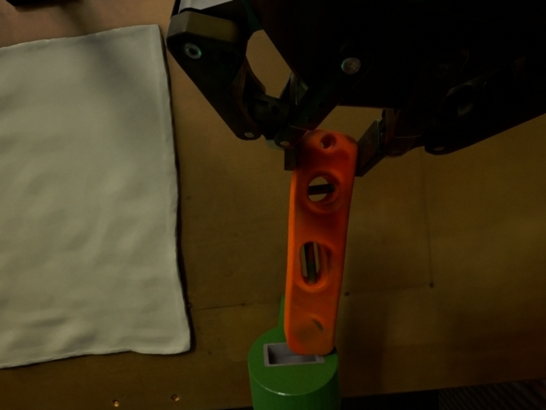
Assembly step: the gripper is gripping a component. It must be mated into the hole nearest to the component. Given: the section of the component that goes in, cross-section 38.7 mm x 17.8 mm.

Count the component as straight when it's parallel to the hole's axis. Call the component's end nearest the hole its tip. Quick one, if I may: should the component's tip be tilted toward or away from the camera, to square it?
Toward

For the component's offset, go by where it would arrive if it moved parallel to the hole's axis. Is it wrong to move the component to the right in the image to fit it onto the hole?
Yes

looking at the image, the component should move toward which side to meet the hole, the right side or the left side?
the left side

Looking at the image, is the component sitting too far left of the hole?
No

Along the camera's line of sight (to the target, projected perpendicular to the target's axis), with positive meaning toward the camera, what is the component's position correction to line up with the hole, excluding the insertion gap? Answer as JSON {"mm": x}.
{"mm": 2.0}

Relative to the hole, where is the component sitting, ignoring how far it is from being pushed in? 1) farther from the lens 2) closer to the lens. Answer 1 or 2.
1

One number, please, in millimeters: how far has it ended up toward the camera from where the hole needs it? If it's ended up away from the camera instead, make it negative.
-2.0 mm

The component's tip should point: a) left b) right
b

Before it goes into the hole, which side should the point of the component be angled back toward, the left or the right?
It should be angled back toward the right.

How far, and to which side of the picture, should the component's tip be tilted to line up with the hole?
8° to the right
